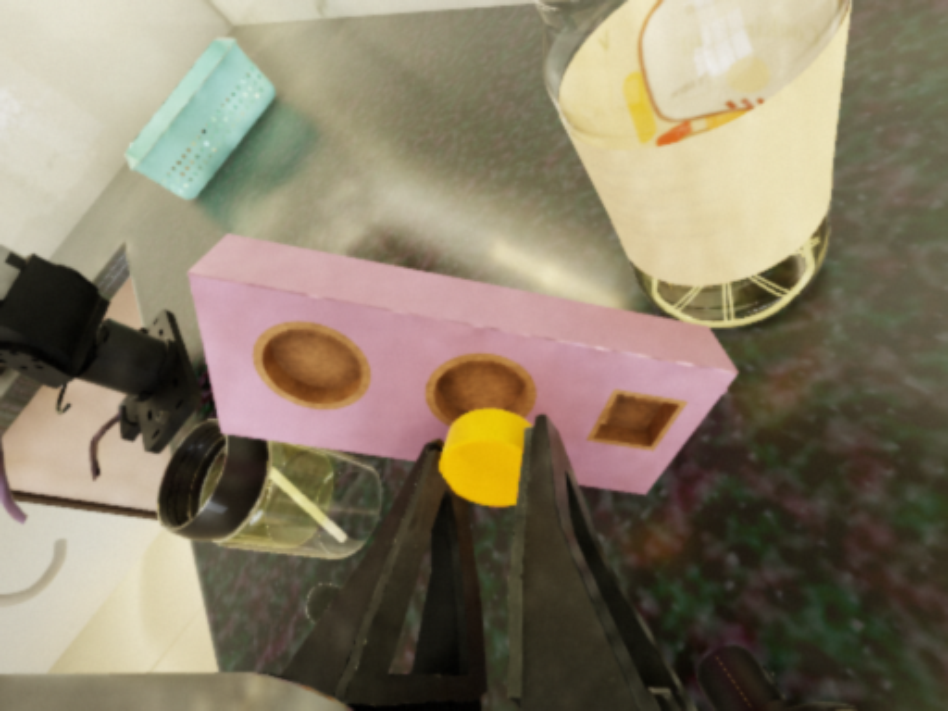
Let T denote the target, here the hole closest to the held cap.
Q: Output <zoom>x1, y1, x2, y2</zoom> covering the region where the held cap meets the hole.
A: <zoom>390, 300, 620, 530</zoom>
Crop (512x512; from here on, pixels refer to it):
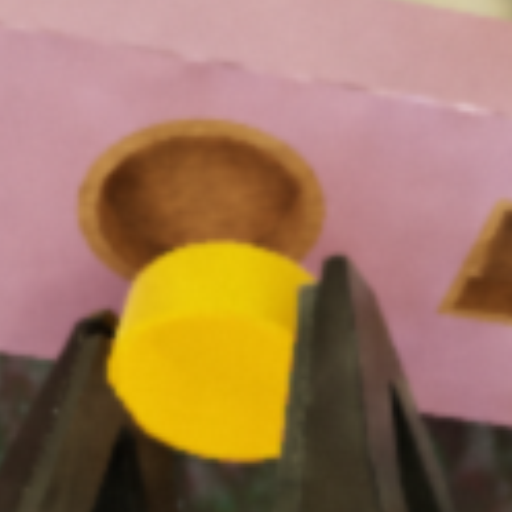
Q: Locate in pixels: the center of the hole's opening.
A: (200, 215)
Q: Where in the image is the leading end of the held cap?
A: (232, 315)
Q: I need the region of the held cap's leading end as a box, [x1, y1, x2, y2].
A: [129, 237, 338, 384]
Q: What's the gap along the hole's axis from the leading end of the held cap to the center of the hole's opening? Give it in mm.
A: 16.6 mm
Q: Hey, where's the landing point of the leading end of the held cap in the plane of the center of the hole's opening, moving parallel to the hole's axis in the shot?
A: (230, 228)
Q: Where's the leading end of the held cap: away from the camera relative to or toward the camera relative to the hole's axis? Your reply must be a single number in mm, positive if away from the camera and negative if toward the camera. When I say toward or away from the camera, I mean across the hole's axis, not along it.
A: 2.8
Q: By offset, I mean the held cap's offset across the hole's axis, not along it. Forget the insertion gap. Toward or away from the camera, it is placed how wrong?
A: Too far away from the camera
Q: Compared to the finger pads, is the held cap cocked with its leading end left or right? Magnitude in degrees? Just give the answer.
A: 0°
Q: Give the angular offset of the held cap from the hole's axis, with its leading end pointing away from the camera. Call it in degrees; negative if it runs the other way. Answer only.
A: 2
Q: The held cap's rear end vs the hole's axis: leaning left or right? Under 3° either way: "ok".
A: Left
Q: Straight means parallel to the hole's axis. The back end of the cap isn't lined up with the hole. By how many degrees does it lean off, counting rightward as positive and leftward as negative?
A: -8°
